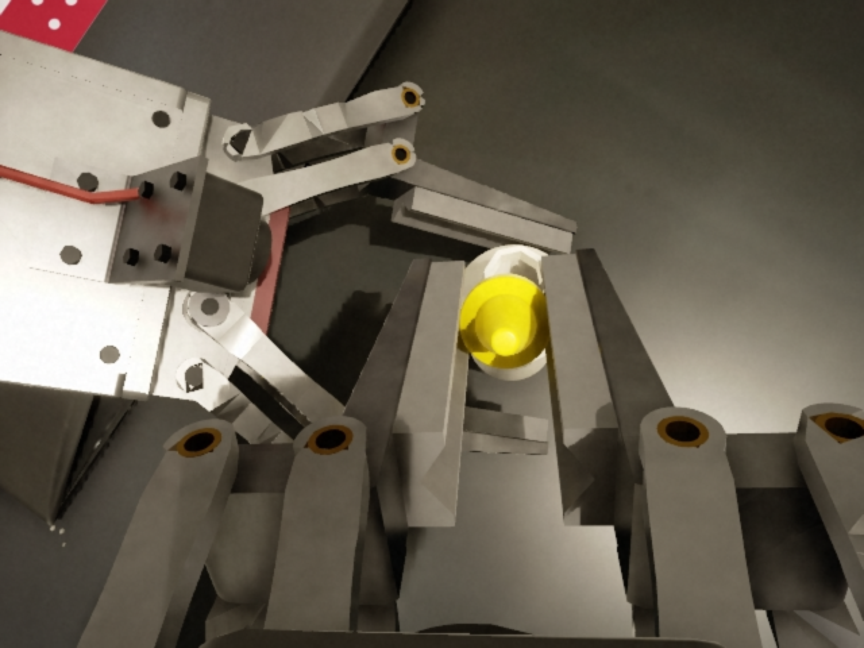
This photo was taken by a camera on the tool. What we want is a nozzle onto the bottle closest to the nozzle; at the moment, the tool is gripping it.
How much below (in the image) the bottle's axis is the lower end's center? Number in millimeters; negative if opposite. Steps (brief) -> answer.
Lower end at (505, 316), bottle at (515, 276)
Gap along the axis ≈ 4.5 mm
Pushed straight on, it lands at (505, 319)
Its miss has a component of 43.1 px down in the image
Scale that way ≈ 4.13 px/mm
Offset = 43.1 / 4.13 = 10.4 mm
So: 10.4

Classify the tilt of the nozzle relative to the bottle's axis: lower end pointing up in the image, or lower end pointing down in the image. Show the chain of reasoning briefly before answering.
Lower end at (505, 316)
30 mm back along its center line: (505, 338)
If it were straight, that would be at (506, 292)
The difference has a component of 45.2 px down in the image
At about 5.37 px/mm, that's 45.2 / 5.37 = 8.4 mm
Its upper end leans asin(8.4 / 30) = 16° that way, so its lower end points up in the image
So: up

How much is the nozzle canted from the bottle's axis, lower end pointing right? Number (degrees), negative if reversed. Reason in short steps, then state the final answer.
Lower end at (505, 316)
30 mm back along its center line: (505, 338)
If it were straight, that would be at (506, 292)
The difference has a component of 2.3 px left
At about 5.47 px/mm, that's 2.3 / 5.47 = 0.4 mm
Its upper end leans asin(0.4 / 30) = 1° that way, so its lower end points right
So: 1

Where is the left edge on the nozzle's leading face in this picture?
(462, 317)

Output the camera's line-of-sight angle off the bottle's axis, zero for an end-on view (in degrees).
12

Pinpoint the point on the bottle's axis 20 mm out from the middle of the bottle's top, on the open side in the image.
(517, 255)

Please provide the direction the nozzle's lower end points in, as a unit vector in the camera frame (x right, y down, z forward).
[0.12, -0.15, 0.98]

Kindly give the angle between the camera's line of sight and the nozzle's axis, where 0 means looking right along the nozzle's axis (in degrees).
8

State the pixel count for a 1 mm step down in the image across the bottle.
4.1
